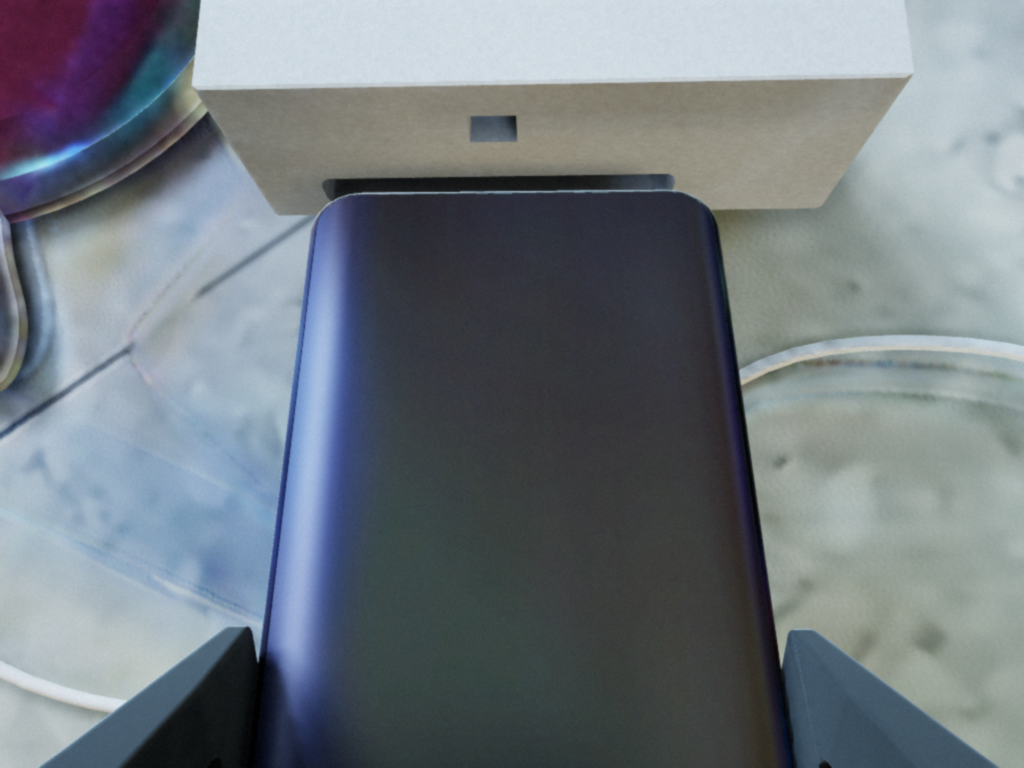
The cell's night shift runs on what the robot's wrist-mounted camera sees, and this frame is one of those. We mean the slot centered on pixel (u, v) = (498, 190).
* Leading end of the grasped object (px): [514, 201]
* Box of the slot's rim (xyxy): [318, 173, 677, 206]
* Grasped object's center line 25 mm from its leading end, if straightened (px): [514, 346]
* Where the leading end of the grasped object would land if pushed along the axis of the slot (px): [514, 124]

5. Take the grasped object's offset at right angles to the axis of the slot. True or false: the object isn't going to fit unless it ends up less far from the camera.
False

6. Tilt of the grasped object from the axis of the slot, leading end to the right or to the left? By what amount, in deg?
0 deg

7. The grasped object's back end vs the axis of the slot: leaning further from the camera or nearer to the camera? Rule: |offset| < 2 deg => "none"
Nearer

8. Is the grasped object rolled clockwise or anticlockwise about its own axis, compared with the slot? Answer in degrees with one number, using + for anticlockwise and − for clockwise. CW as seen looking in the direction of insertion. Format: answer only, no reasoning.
-1

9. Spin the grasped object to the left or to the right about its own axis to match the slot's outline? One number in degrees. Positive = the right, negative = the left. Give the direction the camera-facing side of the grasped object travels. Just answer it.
-1
